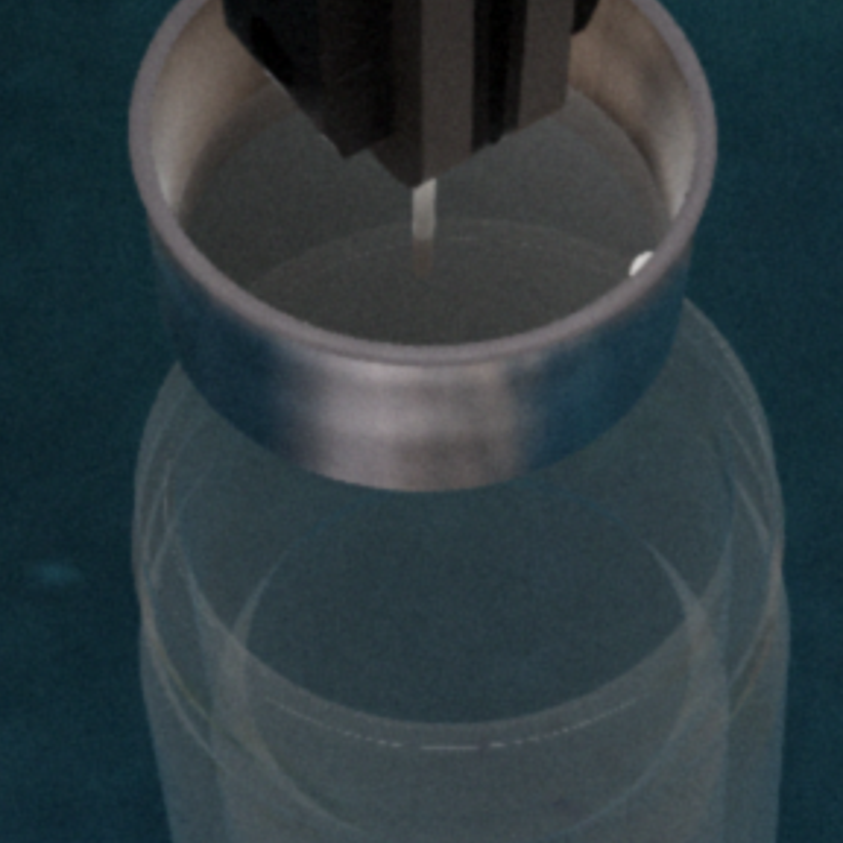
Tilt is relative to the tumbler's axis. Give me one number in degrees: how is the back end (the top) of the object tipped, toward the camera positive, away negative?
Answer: -2°
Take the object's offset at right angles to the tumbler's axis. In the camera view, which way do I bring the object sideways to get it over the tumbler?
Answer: To the right
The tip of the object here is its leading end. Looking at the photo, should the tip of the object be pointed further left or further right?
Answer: It should be pointed further right.
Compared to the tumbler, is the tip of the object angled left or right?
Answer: Left.
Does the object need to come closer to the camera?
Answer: Yes.
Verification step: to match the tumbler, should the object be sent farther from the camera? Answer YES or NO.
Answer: NO
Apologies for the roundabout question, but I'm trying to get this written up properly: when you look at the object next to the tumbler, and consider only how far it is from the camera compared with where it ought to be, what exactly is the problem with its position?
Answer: It's too far from the camera
